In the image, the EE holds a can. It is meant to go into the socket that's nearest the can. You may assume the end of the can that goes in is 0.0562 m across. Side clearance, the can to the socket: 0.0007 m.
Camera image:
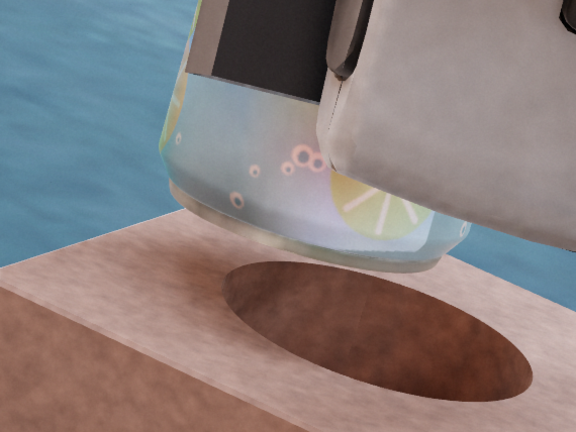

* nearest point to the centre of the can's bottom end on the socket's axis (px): (402, 254)
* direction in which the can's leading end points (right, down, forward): [-0.28, 0.94, 0.20]
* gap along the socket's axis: 14 mm
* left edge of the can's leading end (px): (166, 186)
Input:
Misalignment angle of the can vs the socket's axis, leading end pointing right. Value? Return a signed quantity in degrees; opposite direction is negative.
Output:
2
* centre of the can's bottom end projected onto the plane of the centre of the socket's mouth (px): (278, 302)
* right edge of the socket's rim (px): (534, 380)
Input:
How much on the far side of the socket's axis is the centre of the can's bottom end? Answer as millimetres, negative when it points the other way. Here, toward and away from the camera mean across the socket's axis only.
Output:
-3
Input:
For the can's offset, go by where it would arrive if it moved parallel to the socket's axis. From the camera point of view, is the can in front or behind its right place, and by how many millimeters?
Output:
In front, 3 mm
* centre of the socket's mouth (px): (377, 329)
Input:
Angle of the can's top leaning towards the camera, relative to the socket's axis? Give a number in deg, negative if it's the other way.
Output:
-5
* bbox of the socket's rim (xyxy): [221, 261, 532, 401]
